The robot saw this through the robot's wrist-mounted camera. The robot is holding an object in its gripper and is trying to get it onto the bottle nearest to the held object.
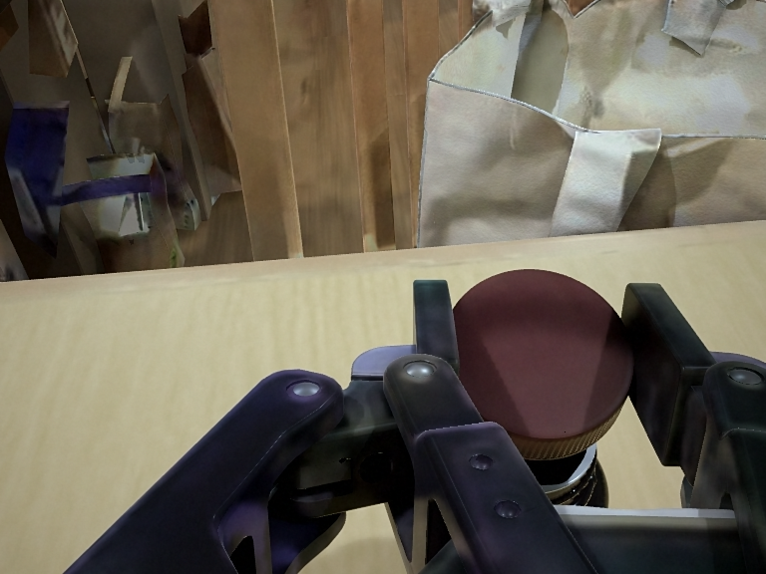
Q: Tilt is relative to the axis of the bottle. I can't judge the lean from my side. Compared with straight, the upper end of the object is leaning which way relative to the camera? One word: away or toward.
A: toward

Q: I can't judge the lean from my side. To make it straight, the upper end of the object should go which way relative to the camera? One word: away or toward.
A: away

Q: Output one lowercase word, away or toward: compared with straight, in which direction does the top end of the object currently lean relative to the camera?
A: toward

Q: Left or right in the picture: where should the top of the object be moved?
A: Left

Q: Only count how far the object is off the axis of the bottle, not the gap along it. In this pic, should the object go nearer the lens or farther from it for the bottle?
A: Farther

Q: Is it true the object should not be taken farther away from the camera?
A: No

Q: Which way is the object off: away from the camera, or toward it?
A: toward
